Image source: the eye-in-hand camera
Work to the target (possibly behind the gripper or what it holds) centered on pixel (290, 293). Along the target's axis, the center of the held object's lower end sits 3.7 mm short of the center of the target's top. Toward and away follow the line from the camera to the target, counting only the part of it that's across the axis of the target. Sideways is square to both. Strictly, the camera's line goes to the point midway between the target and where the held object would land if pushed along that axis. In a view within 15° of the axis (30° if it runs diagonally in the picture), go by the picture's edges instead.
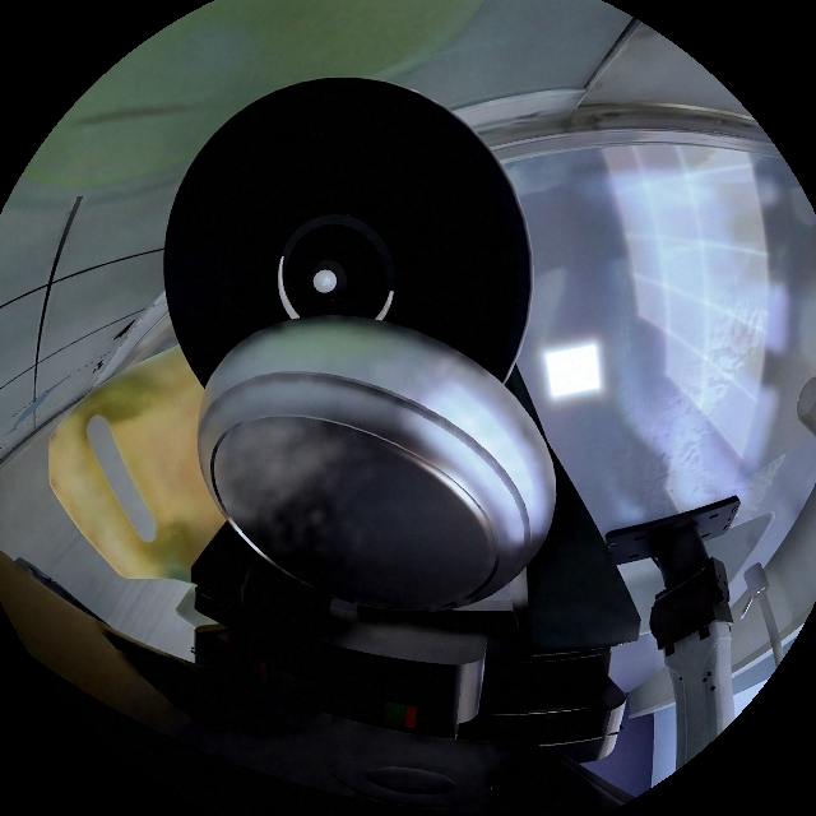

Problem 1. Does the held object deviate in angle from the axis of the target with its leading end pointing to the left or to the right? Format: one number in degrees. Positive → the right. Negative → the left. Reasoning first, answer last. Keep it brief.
Leading end at (358, 502)
10 mm back along its center line: (337, 550)
If it were straight, that would be at (335, 549)
The difference has a component of 1.6 px to the right
At about 6.42 px/mm, that's 1.6 / 6.42 = 0.2 mm
Its rear end leans asin(0.2 / 10) = 1° that way, so its leading end points to the left
Answer: -1
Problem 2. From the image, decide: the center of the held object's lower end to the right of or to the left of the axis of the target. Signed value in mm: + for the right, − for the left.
28.5
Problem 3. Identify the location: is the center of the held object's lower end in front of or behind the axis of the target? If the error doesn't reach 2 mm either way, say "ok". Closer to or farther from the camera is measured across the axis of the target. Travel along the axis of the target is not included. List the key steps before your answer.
Leading end at (358, 502), target at (290, 293)
Gap along the axis ≈ 3.7 mm
Pushed straight on, it lands at (365, 487)
Its miss has a component of 96.5 px away from the viewer
Scale that way ≈ 4.99 px/mm
Offset = 96.5 / 4.99 = 19.3 mm
Answer: behind
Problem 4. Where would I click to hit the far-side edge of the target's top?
(226, 417)
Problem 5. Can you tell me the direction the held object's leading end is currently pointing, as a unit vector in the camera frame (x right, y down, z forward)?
[0.20, -0.51, 0.84]
